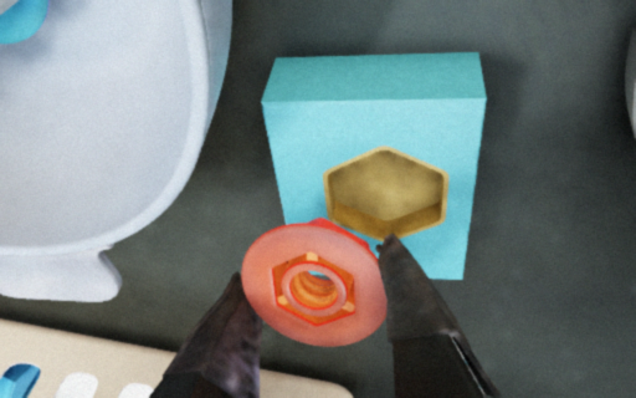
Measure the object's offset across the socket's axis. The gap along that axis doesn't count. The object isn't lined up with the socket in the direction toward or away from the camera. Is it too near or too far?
Too far
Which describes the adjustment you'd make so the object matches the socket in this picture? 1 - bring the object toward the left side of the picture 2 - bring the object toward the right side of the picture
2
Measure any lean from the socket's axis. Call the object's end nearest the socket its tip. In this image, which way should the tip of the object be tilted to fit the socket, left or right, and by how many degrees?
Left, 6.4 degrees
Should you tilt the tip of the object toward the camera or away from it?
toward
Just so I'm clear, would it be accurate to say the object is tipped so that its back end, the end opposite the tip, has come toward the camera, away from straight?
Yes
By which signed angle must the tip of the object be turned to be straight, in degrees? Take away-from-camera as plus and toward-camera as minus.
-13.6°
